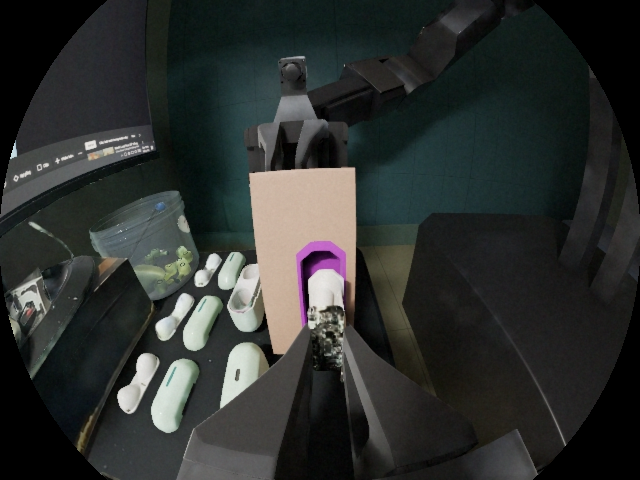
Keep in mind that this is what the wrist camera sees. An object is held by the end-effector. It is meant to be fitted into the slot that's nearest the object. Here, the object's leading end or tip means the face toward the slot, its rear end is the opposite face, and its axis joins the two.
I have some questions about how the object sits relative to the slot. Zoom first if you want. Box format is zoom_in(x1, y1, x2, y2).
zoom_in(220, 190, 410, 380)
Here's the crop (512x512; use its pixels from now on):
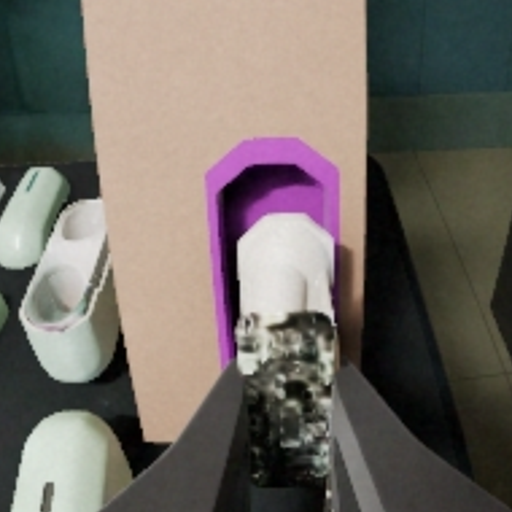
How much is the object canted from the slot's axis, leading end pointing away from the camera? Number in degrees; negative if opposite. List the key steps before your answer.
If it were straight, the object would be seen about 34° from end-on
It's seen about 39° from end-on
Its rear end leans 39 - 34 = 5° further from the camera, so its leading end points nearer to the camera
So: -5
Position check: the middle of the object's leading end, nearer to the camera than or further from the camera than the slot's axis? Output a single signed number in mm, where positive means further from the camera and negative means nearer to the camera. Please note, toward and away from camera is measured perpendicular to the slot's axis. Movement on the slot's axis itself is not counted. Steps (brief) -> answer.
Leading end at [287, 335], slot at [276, 300]
Gap along the axis ≈ 8.5 mm
Pushed straight in, it lands at [285, 312]
Its miss has a component of 12.9 px further from the camera
Scale that way ≈ 3.97 px/mm
Offset = 12.9 / 3.97 = 3.2 mm
So: 3.2
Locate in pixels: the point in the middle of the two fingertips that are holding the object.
[289, 381]
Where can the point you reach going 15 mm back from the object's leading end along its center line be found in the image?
[289, 386]
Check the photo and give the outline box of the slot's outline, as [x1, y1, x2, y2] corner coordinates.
[217, 163, 330, 408]
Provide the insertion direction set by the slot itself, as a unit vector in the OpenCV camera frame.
[-0.01, -0.26, 0.97]
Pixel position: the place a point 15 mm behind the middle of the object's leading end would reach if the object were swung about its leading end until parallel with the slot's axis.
[289, 381]
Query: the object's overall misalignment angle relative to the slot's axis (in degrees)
5
